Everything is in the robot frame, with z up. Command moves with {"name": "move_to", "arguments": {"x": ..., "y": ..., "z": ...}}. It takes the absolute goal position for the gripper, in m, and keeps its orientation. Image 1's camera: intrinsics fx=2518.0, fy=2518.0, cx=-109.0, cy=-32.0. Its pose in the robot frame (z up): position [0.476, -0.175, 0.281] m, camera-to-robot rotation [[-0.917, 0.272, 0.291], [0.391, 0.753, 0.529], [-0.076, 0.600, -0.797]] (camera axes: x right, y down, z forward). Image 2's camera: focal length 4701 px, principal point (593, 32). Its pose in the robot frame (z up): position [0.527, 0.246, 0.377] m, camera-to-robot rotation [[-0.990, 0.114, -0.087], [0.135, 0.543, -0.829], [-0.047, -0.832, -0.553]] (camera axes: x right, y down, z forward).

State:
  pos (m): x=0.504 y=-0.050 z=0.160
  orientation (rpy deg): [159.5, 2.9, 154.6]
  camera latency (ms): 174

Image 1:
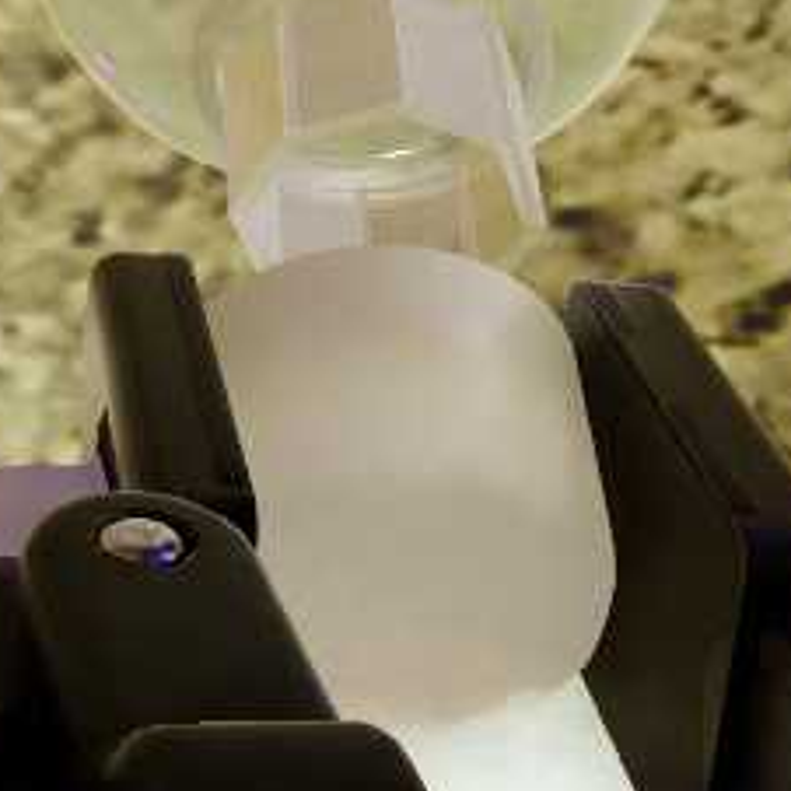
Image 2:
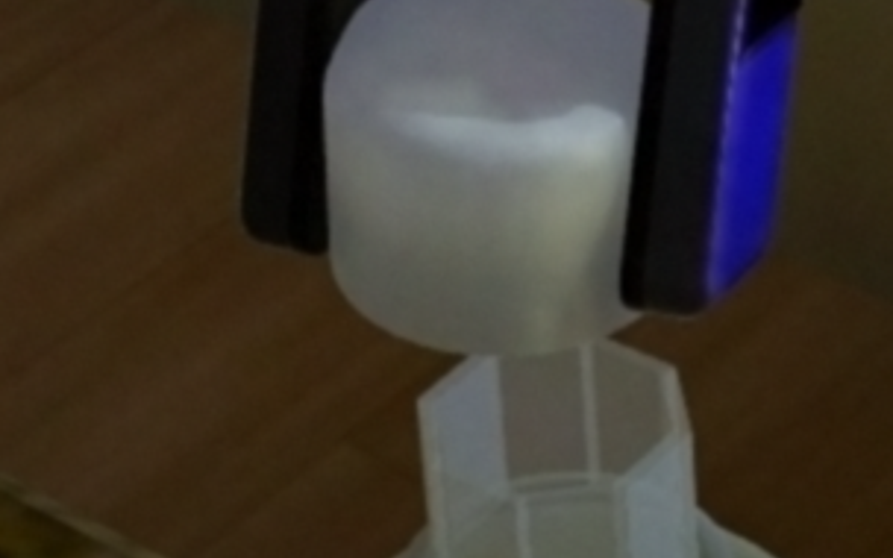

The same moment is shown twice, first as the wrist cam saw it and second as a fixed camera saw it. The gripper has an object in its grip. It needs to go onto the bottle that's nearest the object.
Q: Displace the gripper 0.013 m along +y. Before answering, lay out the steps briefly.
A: Now at x=0.504 y=-0.050 z=0.160
Move by x=0.000 y=0.013 z=0.000
x: 0.504 + 0.000 = 0.504
y: -0.050 + 0.013 = -0.037
z: 0.160 + 0.000 = 0.160
=> {"name": "move_to", "arguments": {"x": 0.504, "y": -0.037, "z": 0.160}}
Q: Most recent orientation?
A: [159.5, 2.9, 154.6]
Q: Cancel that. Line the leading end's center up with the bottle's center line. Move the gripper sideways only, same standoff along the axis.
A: {"name": "move_to", "arguments": {"x": 0.501, "y": -0.049, "z": 0.160}}
